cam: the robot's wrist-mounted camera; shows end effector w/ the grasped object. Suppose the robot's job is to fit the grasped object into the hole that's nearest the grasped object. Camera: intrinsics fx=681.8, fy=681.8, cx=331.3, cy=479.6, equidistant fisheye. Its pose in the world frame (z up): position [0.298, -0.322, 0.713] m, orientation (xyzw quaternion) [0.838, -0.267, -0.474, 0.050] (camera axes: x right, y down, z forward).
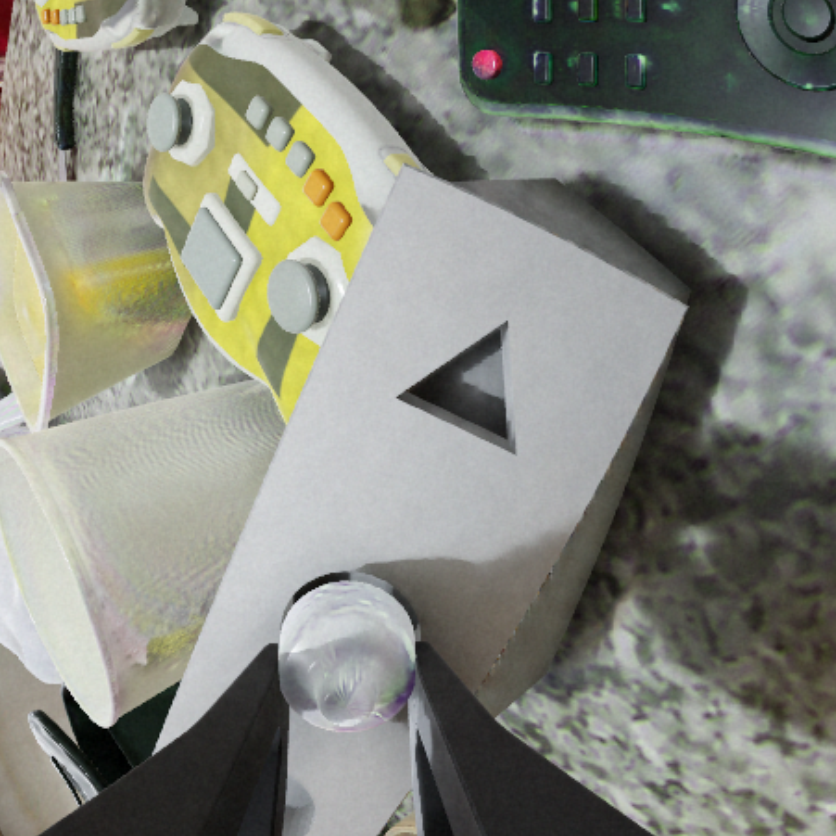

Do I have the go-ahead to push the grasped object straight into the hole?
Not yet. Tilt the grasped object's back end 6° left, pivoting on its leading end. Move the grasped object 3 mm away from the camera. Then guide it straight in.
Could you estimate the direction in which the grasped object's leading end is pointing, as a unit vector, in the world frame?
[-0.67, 0.37, -0.64]
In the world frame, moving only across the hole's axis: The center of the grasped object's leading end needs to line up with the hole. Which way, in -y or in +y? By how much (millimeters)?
-y, 2 mm
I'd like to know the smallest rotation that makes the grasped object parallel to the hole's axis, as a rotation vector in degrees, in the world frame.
[-3, -4, 1]
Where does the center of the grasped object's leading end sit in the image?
(347, 638)
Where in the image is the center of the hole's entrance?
(350, 636)
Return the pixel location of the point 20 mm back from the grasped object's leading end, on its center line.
(346, 703)
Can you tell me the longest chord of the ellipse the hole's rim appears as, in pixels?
140 px
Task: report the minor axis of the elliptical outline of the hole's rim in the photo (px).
122 px
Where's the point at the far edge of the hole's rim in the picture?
(336, 693)
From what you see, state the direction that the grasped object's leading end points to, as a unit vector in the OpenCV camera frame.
[0.03, -0.26, 0.96]
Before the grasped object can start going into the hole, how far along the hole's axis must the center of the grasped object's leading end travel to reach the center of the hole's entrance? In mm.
6 mm
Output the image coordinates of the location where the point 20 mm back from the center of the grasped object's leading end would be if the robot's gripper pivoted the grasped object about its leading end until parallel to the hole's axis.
(332, 703)
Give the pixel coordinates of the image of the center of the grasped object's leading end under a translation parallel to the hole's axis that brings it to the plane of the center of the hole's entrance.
(351, 623)
